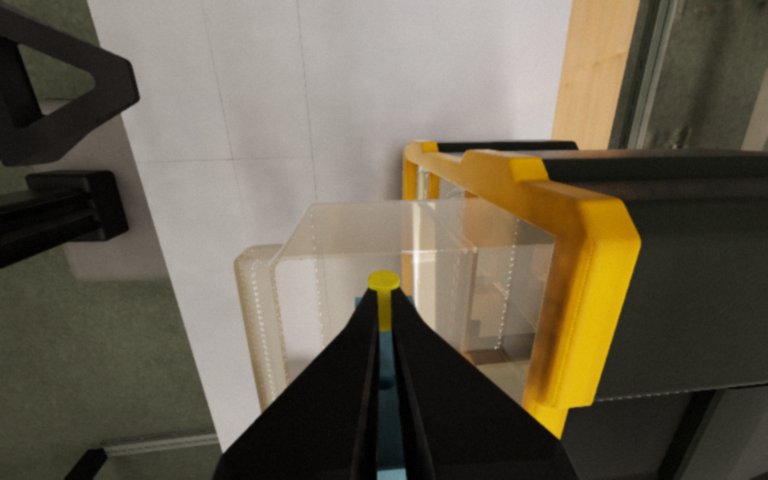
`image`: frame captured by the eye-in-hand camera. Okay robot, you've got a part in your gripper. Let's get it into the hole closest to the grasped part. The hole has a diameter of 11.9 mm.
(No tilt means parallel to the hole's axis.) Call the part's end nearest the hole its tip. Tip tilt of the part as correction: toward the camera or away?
As correction, the tip should be tilted 8° toward the camera.
